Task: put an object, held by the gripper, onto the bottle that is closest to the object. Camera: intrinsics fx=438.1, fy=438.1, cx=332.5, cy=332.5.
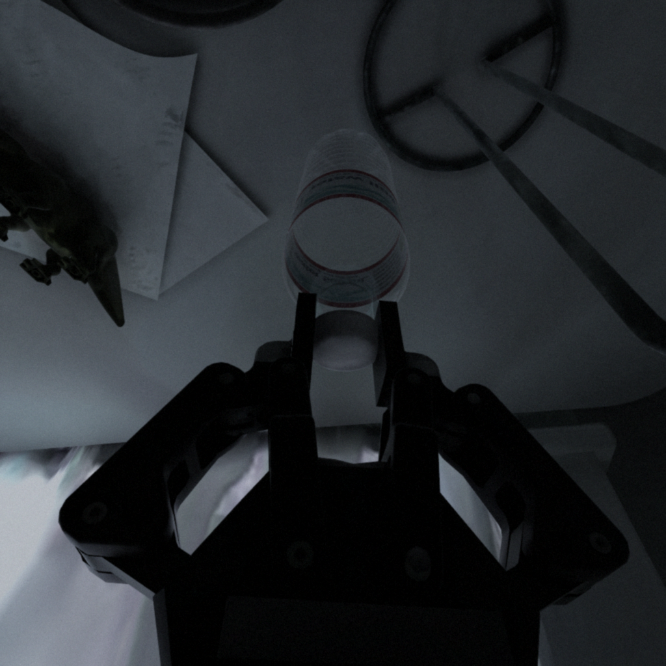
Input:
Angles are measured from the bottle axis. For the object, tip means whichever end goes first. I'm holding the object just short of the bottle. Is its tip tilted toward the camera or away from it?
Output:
Toward the camera.

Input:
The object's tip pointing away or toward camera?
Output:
toward

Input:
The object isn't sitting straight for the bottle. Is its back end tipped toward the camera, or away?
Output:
Away
